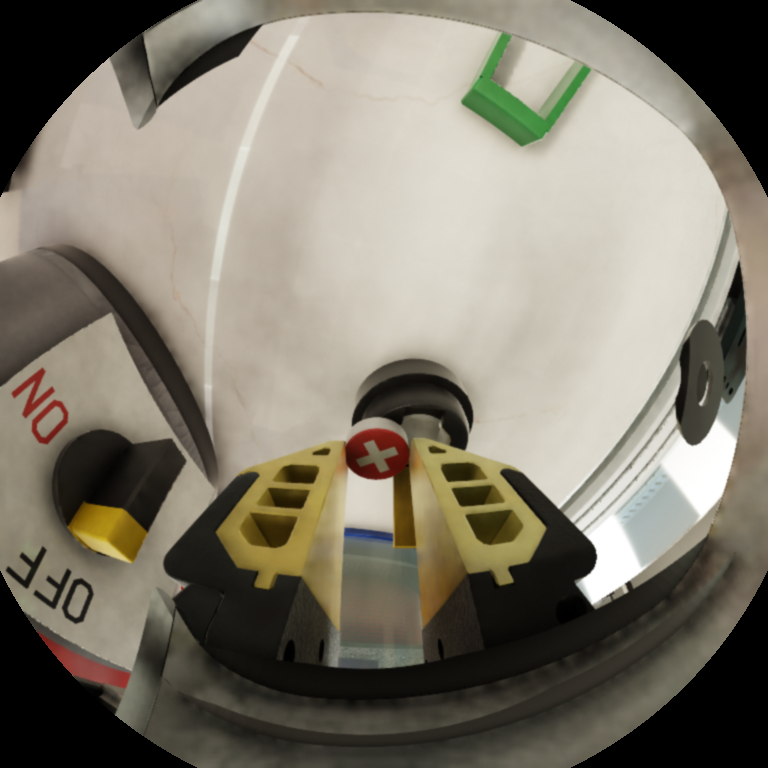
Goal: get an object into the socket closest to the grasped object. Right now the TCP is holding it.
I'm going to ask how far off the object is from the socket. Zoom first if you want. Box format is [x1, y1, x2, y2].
[250, 310, 490, 550]
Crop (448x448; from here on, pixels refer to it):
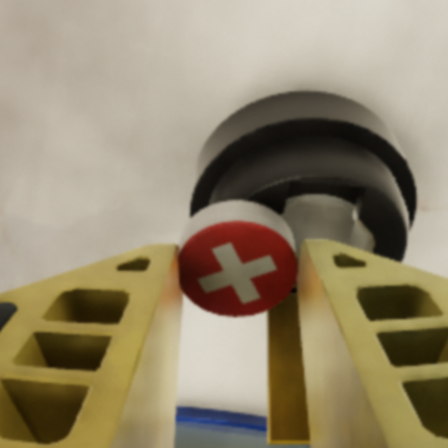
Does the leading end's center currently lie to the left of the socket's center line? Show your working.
Leading end at (236, 248), socket at (312, 249)
Gap along the axis ≈ 5.4 mm
Pushed straight in, it lands at (236, 230)
Its miss has a component of 74.3 px to the left
Scale that way ≈ 4.96 px/mm
Offset = 74.3 / 4.96 = 15.0 mm
Answer: Yes
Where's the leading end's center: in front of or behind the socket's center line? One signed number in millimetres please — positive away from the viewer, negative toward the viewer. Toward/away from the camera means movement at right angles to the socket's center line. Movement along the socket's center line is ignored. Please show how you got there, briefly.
Leading end at (236, 248), socket at (312, 249)
Gap along the axis ≈ 5.4 mm
Pushed straight in, it lands at (236, 230)
Its miss has a component of 26.2 px toward the viewer
Scale that way ≈ 3.69 px/mm
Offset = 26.2 / 3.69 = 7.1 mm
Answer: -7.1
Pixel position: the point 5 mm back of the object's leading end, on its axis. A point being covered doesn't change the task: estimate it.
(236, 264)
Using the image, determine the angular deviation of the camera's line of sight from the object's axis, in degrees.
37°
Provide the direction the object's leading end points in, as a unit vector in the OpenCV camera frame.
[-0.03, -0.43, 0.90]
